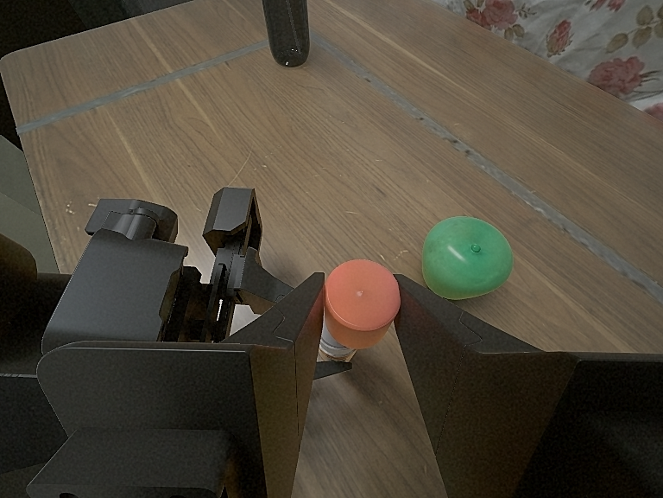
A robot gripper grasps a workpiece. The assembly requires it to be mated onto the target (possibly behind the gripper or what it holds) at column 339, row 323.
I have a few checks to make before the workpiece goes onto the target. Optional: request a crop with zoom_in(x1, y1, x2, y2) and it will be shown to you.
zoom_in(290, 250, 420, 380)
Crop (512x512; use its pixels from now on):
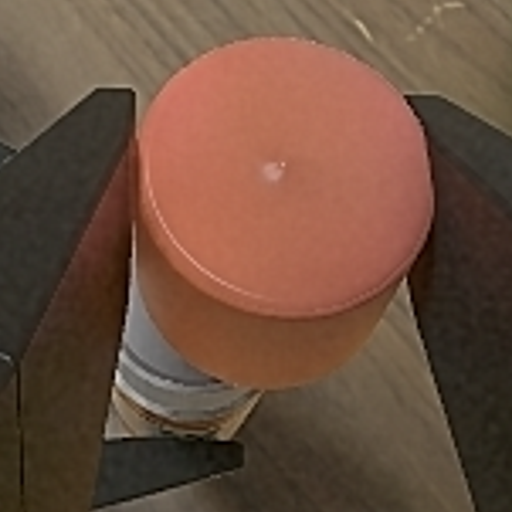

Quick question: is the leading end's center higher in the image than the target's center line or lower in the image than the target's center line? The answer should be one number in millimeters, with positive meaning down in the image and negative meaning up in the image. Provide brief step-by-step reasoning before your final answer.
Leading end at x=261, y=257, target at x=194, y=288
Gap along the axis ≈ 17.6 mm
Pushed straight on, it lands at x=248, y=291
Its miss has a component of 3.6 px down in the image
Scale that way ≈ 8.29 px/mm
Offset = 3.6 / 8.29 = 0.4 mm
Answer: 0.4

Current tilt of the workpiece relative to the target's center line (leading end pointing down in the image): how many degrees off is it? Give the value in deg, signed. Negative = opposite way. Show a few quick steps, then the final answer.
Leading end at x=261, y=257
20 mm back along its center line: x=280, y=184
If it were straight, that would be at x=281, y=205
The difference has a component of 21.1 px up in the image
At about 10.67 px/mm, that's 21.1 / 10.67 = 2.0 mm
Its upper end leans asin(2.0 / 20) = 6° that way, so its leading end points down in the image
Answer: 6

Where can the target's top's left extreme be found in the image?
x=93, y=288

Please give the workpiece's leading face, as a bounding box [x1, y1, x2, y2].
[134, 141, 388, 389]

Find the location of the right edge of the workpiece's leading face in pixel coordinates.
x=388, y=257

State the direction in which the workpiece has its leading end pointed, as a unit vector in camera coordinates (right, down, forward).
[-0.01, 0.54, 0.84]
